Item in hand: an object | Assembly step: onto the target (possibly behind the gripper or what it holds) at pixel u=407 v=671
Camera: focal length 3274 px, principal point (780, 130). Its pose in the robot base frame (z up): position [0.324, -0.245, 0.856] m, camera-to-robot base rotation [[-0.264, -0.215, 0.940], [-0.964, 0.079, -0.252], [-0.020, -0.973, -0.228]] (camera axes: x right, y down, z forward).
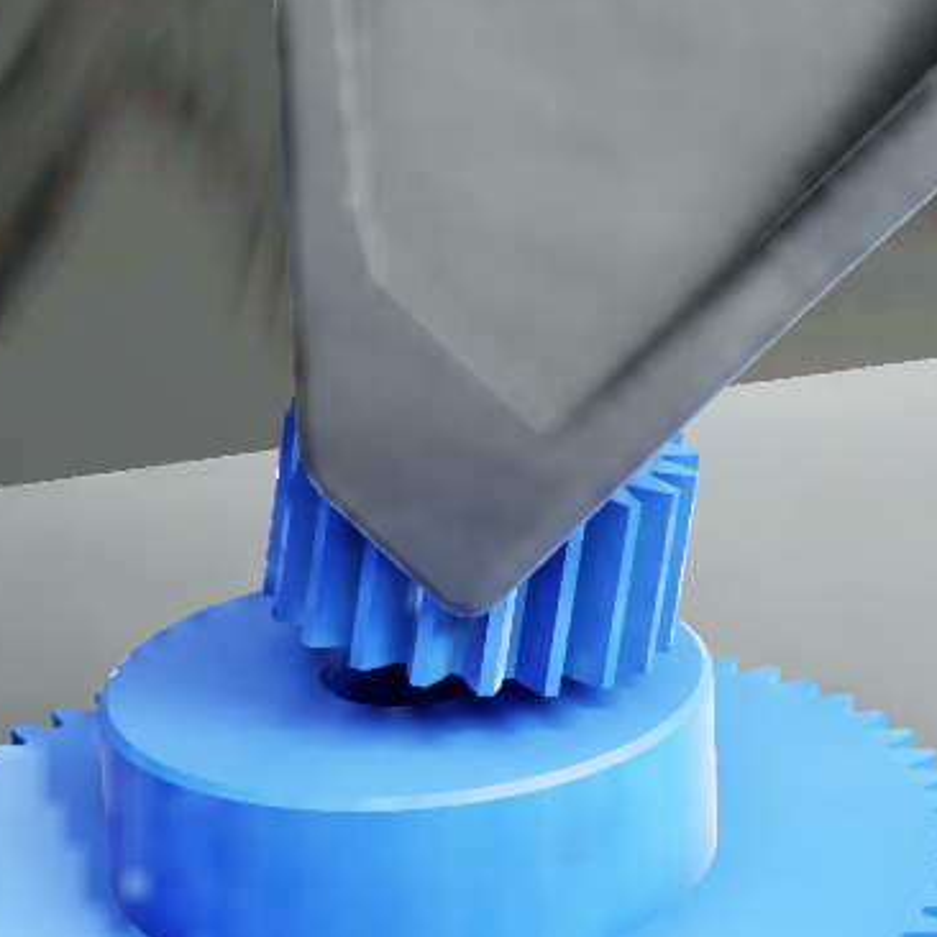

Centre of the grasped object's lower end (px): (469, 609)
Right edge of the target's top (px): (711, 651)
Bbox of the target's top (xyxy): [96, 562, 711, 802]
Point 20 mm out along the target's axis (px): (390, 322)
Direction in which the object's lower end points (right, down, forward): [-0.16, 0.96, 0.23]
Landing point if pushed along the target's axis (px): (472, 675)
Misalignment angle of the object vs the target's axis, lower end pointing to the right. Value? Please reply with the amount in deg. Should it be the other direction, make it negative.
-10
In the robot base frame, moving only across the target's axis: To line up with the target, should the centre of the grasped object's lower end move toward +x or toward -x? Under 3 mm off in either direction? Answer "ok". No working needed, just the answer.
ok
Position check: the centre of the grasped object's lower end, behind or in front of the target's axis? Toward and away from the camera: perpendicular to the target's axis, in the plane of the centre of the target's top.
In front
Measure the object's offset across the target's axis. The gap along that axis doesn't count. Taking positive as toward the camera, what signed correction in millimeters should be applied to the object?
-1.1 mm
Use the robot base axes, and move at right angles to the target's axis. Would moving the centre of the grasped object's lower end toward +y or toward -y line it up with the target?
+y
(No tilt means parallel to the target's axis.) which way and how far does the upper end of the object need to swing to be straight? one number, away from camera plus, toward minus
+2°
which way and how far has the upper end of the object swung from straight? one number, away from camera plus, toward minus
-2°
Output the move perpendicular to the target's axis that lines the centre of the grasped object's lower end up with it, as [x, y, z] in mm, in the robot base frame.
[1.7, 3.3, 0.0]
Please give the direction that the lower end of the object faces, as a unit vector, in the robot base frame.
[0.05, 0.17, -0.98]
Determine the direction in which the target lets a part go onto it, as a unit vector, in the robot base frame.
[0.00, 0.00, -1.00]
